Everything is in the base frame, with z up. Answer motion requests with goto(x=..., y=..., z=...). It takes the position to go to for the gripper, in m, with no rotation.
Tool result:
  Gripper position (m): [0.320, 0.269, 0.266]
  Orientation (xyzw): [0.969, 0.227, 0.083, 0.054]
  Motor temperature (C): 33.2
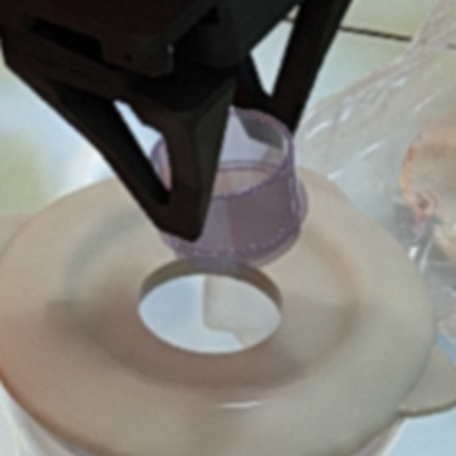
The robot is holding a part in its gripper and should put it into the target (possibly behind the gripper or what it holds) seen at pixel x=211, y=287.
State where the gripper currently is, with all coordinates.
[0.320, 0.269, 0.266]

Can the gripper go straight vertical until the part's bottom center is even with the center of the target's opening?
goto(x=0.320, y=0.269, z=0.244)

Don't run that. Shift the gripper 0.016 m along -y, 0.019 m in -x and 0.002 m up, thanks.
goto(x=0.301, y=0.253, z=0.268)
